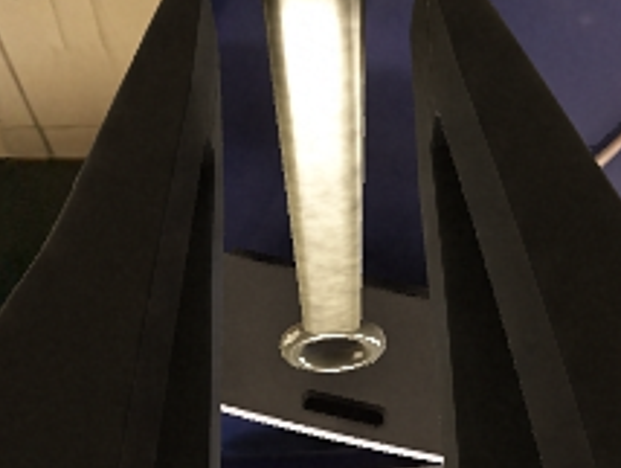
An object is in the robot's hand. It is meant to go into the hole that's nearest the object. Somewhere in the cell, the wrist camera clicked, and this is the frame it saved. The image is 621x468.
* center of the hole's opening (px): (343, 407)
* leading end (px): (334, 365)
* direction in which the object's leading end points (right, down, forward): [0.08, 0.69, 0.72]
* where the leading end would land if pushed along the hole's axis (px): (334, 386)
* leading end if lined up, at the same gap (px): (345, 391)
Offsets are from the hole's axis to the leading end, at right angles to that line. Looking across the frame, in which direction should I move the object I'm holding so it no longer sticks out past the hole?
To the right.
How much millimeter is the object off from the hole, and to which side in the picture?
2.0 mm to the left
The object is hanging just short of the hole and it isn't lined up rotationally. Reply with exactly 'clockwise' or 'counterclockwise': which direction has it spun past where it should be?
counterclockwise
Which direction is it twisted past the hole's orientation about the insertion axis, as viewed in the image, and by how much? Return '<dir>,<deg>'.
counterclockwise,17
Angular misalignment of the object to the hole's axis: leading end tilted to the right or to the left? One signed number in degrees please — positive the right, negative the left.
+1
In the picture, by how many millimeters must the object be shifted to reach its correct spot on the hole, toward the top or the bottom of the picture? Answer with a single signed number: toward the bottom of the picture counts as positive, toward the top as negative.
+4.8 mm
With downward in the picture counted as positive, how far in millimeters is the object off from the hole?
-4.8 mm
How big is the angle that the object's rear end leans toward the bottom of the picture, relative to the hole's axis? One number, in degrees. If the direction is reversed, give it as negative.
-14
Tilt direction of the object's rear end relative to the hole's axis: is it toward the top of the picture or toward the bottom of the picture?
up
